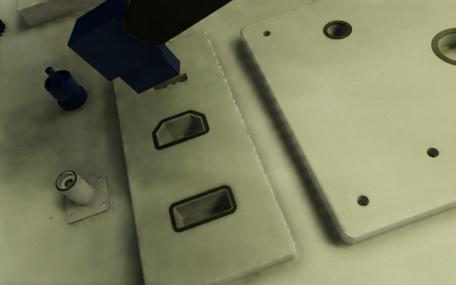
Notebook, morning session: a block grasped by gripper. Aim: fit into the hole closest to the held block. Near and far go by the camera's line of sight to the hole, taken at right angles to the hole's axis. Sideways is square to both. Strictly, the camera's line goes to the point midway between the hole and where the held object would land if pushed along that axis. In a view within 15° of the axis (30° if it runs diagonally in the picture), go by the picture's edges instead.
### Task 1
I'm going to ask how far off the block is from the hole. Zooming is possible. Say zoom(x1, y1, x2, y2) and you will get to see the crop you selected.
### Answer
zoom(30, 0, 250, 220)
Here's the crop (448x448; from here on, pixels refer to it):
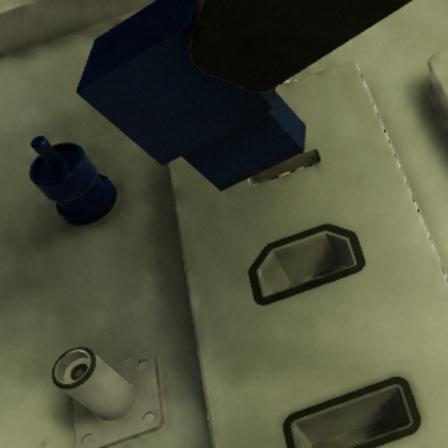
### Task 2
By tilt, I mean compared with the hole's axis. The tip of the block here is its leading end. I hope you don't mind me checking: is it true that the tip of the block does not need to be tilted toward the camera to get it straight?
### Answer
Yes
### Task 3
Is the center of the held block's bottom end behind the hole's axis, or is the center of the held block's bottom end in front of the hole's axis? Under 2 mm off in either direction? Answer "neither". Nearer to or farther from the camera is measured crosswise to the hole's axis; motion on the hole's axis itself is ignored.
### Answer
in front
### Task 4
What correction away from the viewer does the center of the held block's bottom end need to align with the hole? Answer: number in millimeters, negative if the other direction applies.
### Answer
3.5
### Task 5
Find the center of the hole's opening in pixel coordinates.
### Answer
(303, 260)
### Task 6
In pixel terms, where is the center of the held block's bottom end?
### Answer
(263, 154)
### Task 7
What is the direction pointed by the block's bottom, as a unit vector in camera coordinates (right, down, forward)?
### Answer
[0.49, 0.50, 0.71]
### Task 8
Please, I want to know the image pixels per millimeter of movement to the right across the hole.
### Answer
5.0
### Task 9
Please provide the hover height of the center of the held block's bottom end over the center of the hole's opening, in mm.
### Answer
32.9 mm
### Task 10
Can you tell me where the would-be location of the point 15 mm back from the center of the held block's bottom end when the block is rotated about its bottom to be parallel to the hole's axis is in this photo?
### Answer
(228, 82)
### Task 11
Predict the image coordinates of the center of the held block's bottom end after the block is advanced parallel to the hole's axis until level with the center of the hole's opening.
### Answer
(318, 268)
